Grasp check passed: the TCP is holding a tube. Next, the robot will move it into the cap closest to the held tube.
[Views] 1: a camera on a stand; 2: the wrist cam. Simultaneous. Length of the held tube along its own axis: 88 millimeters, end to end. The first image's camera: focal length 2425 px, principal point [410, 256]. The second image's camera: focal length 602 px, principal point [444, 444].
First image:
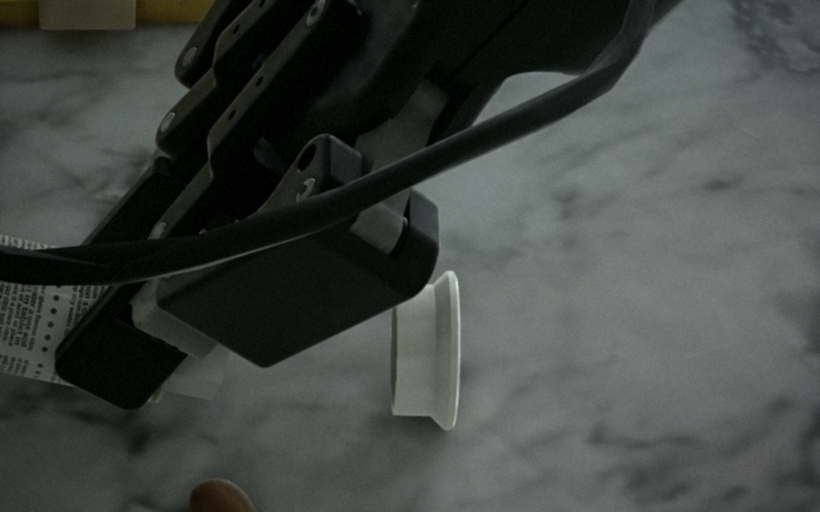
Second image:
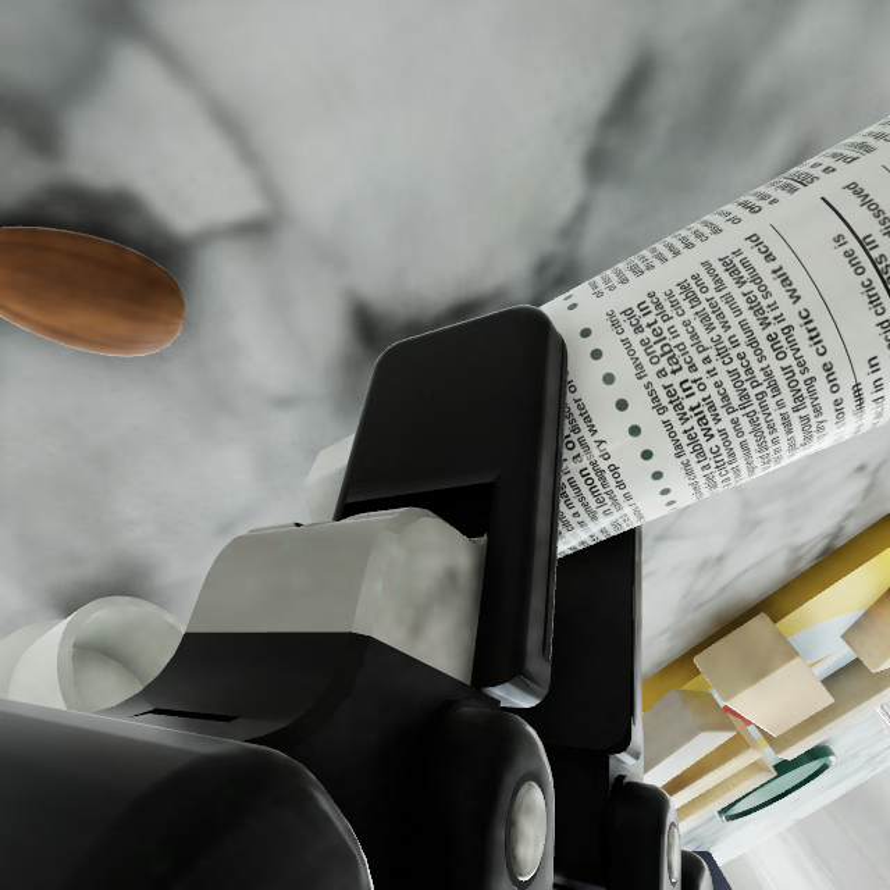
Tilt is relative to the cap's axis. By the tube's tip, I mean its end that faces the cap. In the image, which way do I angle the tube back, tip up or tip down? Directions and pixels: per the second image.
Tip down
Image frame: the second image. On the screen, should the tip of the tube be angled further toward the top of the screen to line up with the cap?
No
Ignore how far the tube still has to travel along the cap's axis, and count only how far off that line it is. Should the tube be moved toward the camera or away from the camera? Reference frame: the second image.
toward the camera
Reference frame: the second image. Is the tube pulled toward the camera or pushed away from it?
pushed
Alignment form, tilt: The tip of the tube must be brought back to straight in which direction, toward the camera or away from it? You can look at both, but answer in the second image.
The tip must be brought back 10° toward the camera.
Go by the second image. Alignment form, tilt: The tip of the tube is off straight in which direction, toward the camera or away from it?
The tip is off straight by 10° away from the camera.
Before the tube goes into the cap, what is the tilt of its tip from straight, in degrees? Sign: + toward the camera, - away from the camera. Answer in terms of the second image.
-10°
